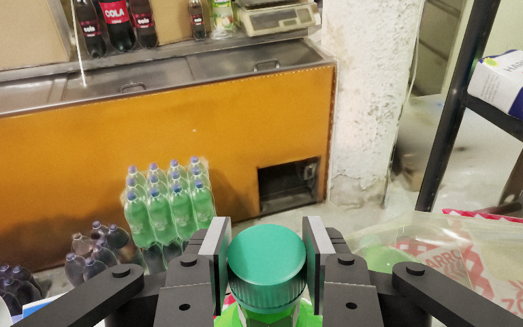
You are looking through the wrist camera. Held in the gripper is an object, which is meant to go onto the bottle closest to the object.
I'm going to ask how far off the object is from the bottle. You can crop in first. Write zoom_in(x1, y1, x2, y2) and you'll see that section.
zoom_in(210, 197, 340, 327)
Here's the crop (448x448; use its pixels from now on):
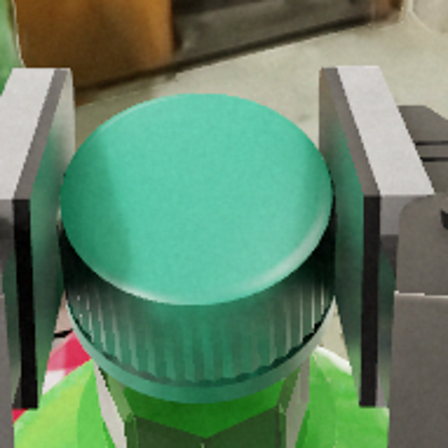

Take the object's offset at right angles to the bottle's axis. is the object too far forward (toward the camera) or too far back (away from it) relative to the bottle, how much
too far back, 1.5 mm

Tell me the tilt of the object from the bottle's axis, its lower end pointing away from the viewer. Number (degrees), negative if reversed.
0
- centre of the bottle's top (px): [201, 346]
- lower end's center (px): [200, 280]
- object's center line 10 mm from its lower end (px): [197, 224]
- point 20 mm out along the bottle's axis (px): [194, 239]
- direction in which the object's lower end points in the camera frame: [0.05, 0.81, 0.58]
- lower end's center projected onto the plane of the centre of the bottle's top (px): [204, 335]
